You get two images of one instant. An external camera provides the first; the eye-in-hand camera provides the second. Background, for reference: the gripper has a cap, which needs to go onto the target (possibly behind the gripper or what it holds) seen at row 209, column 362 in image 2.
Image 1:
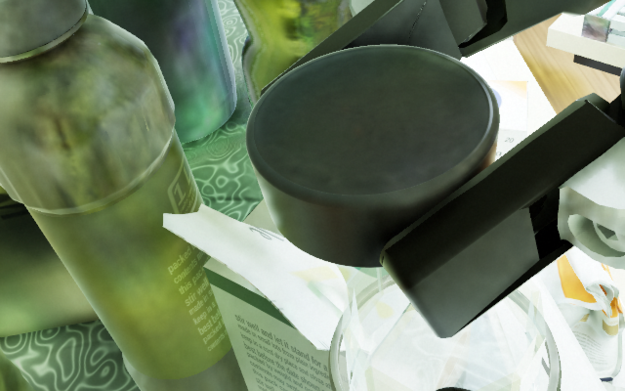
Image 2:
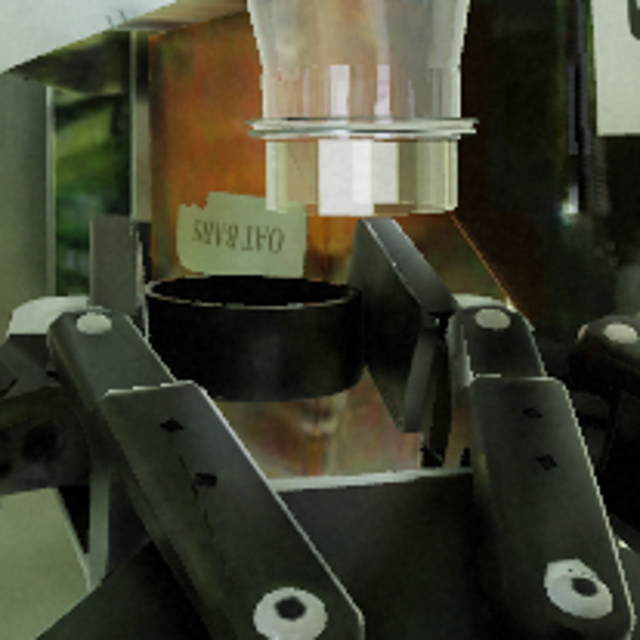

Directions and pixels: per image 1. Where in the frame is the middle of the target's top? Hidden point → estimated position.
(440,308)
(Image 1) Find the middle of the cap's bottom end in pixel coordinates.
(376,182)
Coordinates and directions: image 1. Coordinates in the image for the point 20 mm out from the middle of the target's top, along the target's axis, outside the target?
(439,228)
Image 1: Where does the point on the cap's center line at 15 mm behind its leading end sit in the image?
(368,114)
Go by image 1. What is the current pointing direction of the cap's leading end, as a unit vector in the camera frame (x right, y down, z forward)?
[0.15, 0.69, 0.70]
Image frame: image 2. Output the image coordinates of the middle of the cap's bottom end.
(251,287)
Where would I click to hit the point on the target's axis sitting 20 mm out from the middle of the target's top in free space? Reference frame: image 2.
(359,323)
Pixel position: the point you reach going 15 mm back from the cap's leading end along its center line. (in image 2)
(249,373)
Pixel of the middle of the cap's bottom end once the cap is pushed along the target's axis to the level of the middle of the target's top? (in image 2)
(251,210)
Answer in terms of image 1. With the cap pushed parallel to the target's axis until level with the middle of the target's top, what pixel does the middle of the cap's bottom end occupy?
(382,233)
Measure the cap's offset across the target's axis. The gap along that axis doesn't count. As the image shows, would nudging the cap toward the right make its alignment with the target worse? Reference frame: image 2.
No
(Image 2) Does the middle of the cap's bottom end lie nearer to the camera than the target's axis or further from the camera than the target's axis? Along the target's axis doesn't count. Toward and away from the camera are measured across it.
nearer
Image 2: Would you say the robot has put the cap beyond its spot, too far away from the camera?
No
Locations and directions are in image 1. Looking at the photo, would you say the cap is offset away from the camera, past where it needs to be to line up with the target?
Yes
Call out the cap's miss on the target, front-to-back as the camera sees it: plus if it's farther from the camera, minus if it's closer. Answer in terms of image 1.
+17.3 mm
